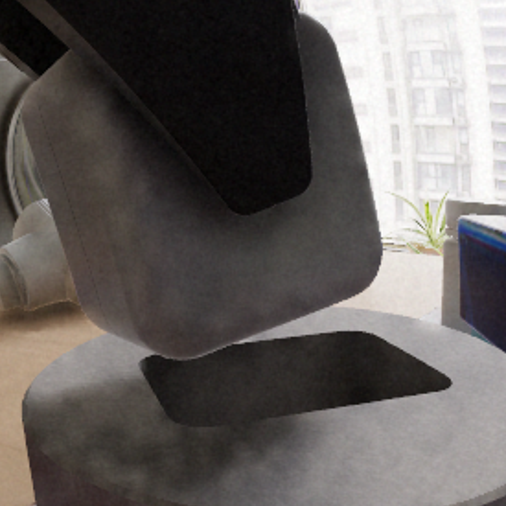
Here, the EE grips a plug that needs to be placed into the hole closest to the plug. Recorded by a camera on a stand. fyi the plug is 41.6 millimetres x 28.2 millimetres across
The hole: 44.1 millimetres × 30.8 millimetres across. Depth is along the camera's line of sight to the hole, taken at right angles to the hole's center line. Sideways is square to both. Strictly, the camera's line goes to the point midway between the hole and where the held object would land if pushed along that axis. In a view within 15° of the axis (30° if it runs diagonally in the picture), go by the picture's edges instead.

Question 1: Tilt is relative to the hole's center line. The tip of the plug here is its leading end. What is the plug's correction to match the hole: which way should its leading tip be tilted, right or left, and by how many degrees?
Left, 8.7 degrees
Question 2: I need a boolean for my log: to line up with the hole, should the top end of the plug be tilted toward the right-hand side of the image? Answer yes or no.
yes
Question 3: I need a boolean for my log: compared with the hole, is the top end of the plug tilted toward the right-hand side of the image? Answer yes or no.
no
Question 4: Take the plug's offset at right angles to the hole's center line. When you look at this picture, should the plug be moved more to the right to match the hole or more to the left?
right
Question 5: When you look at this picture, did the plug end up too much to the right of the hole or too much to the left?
left
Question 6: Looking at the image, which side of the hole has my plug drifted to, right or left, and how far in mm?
Left, 7.7 mm
